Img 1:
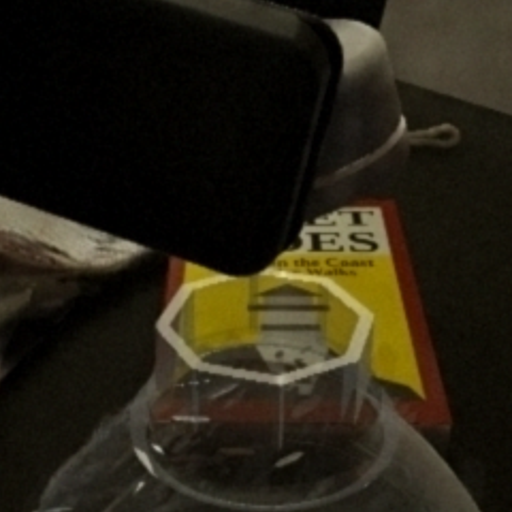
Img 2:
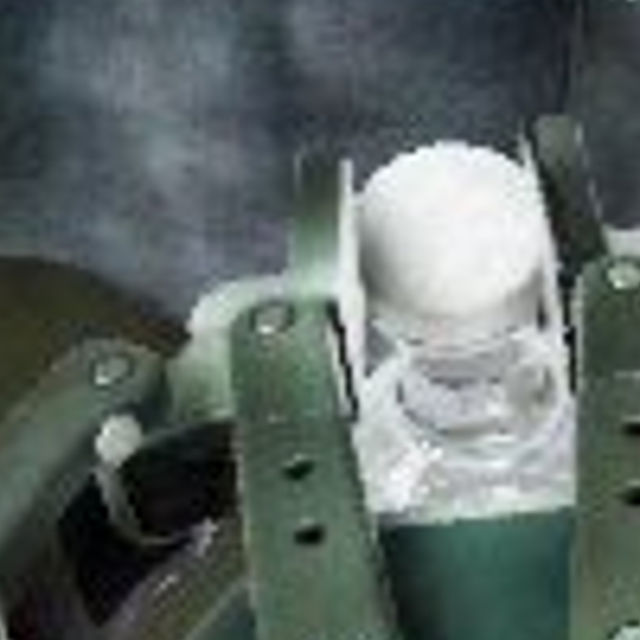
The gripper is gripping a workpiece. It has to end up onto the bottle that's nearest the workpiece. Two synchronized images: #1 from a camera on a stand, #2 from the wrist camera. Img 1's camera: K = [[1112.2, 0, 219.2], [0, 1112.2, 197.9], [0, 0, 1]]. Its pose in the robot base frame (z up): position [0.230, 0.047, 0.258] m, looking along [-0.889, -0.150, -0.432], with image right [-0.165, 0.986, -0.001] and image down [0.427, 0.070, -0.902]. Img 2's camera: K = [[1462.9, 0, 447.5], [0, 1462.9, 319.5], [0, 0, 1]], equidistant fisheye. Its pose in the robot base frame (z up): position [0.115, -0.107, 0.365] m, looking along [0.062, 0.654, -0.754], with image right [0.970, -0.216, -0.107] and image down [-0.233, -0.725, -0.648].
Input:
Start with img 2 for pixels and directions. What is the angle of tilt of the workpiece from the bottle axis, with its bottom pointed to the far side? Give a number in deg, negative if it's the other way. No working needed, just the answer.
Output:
+15
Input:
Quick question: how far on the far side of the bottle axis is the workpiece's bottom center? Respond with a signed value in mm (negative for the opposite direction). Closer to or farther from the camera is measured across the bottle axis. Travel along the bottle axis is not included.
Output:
0
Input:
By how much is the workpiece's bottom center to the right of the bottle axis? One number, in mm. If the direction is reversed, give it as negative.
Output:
0
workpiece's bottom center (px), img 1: [267, 176]
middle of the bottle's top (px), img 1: [265, 320]
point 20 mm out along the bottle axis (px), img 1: [269, 144]
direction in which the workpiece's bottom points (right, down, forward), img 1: [0.24, 0.90, 0.35]
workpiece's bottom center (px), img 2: [454, 267]
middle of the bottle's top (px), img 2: [467, 339]
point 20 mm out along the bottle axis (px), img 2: [453, 249]
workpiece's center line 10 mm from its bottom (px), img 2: [448, 233]
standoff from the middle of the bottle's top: 17 mm
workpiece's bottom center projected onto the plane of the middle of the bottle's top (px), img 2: [465, 341]
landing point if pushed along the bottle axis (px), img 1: [264, 318]
